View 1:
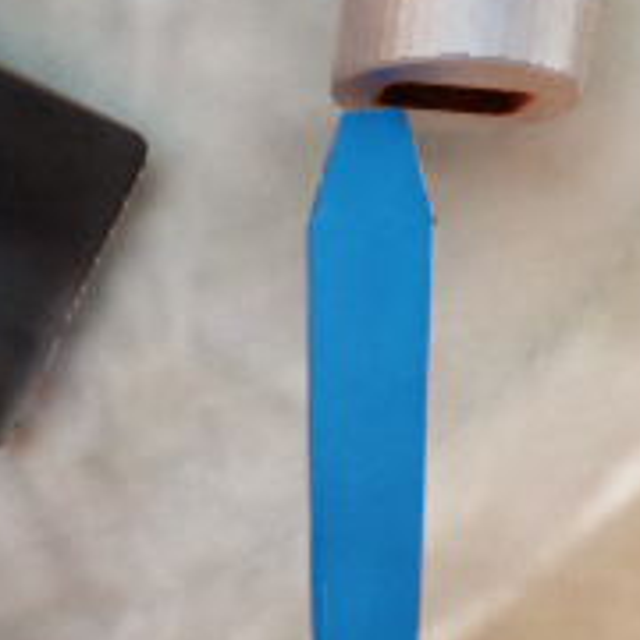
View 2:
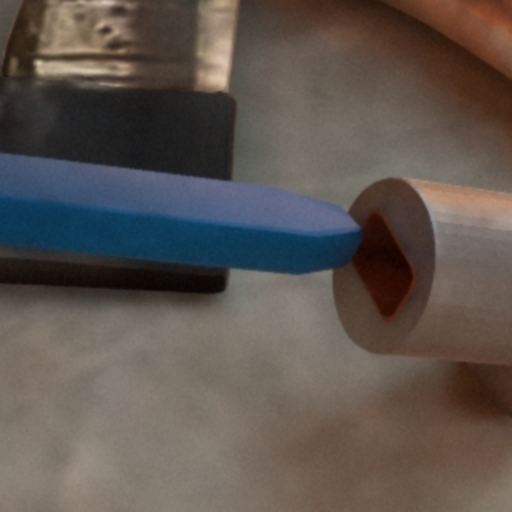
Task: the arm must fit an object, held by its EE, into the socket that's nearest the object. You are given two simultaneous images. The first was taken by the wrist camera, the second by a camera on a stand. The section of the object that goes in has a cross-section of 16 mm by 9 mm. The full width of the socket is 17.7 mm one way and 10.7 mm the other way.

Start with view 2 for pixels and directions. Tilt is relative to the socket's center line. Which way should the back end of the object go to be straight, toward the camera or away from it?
Away from the camera, by 7.1°.

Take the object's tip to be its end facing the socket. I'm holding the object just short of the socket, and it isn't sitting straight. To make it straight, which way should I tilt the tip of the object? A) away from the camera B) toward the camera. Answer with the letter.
B

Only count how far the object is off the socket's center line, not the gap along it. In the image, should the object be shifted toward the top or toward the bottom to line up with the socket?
Toward the bottom

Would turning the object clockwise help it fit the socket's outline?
Yes.

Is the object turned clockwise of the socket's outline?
No.

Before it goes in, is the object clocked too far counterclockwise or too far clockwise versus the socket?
counterclockwise

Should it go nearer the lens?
Yes

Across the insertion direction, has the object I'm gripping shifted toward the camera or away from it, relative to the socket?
It has shifted away from the camera.

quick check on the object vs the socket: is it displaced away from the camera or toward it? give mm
away from the camera, 8.9 mm
